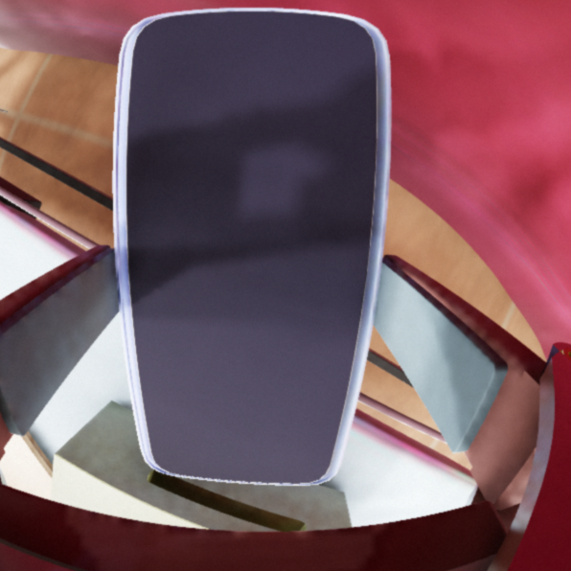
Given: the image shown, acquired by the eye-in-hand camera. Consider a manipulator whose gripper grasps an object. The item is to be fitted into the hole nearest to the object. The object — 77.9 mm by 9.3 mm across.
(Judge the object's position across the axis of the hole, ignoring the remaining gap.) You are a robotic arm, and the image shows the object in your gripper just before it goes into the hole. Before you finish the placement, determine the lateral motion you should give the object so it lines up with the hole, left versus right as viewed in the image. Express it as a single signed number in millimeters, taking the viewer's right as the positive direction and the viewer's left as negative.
+3 mm
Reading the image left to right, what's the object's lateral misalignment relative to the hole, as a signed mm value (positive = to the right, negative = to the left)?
-3 mm
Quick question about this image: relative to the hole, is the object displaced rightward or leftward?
It's displaced leftward.
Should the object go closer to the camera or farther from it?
Farther
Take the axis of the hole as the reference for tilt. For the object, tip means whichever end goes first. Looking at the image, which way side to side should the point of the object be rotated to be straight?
Left
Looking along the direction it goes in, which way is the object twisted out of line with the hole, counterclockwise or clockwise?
It's twisted 4.2° counterclockwise out of line.
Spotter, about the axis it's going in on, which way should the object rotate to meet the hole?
Clockwise
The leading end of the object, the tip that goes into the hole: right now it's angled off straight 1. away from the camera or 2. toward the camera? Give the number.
1
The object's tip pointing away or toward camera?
away
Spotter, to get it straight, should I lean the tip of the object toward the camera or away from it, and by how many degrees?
Toward the camera, 12.8°
